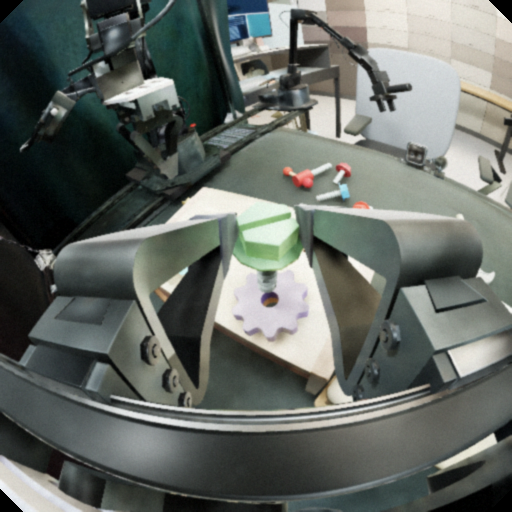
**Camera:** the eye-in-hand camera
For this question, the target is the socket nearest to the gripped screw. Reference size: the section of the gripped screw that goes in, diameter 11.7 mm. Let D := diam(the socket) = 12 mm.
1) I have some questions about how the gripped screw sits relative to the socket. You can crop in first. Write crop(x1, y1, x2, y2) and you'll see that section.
crop(190, 240, 290, 340)
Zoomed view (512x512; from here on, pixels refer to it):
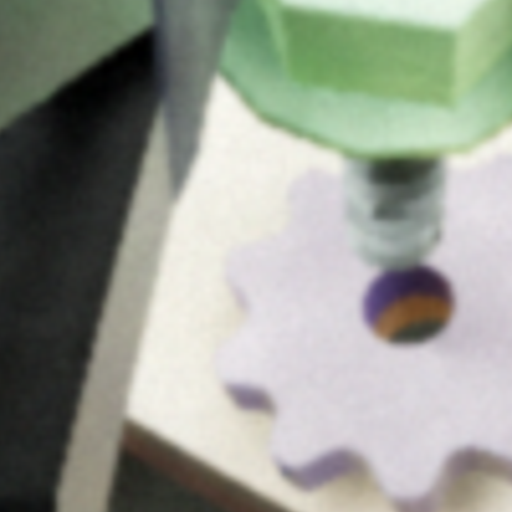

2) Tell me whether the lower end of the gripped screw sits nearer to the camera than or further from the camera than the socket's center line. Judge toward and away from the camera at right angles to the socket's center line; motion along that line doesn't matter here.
further

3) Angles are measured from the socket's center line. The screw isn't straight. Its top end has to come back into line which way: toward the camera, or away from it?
away

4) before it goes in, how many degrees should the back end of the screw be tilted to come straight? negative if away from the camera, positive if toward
-5.2°

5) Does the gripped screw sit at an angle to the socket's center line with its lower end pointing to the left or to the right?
left

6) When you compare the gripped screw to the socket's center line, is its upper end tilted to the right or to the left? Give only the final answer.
right
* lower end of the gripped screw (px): x=390, y=234
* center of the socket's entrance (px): x=407, y=303
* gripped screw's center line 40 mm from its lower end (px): x=390, y=35
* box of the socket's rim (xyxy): [362, 263, 453, 345]
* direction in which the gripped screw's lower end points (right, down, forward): [0.04, 0.58, 0.82]
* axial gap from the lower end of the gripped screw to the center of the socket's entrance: 12 mm
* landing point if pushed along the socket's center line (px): x=403, y=281
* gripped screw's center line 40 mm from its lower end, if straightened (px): x=330, y=20
